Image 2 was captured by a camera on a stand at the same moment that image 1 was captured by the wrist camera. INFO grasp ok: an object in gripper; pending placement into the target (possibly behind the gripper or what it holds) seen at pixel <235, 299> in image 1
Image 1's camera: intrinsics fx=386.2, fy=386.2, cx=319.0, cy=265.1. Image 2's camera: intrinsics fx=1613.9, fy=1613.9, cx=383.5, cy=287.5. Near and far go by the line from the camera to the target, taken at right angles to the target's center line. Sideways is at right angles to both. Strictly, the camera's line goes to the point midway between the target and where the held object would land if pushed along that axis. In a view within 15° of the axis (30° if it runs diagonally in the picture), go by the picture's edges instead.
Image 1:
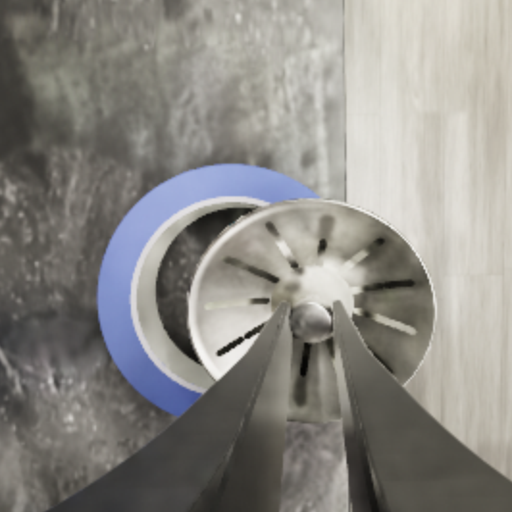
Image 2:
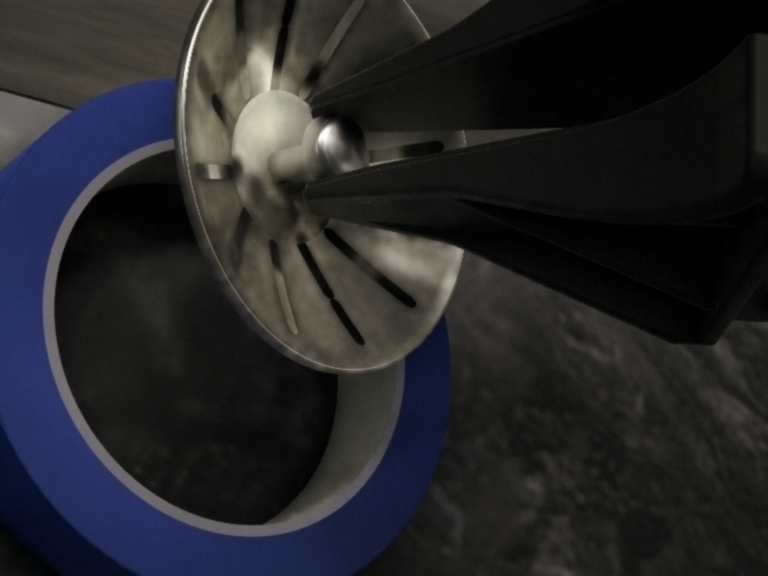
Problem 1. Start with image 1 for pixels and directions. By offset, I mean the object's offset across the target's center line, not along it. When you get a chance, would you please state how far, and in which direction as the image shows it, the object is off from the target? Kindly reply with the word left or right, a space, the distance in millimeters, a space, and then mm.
right 30 mm

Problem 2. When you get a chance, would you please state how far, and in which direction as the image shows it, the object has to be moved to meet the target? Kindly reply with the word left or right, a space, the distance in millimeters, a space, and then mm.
left 30 mm

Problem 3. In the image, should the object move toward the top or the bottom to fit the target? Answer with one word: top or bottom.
bottom

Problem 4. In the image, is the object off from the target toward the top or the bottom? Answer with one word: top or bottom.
top

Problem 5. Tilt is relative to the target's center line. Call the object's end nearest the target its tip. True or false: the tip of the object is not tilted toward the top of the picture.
False

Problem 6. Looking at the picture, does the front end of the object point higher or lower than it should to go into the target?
higher

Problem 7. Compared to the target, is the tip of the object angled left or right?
Right.
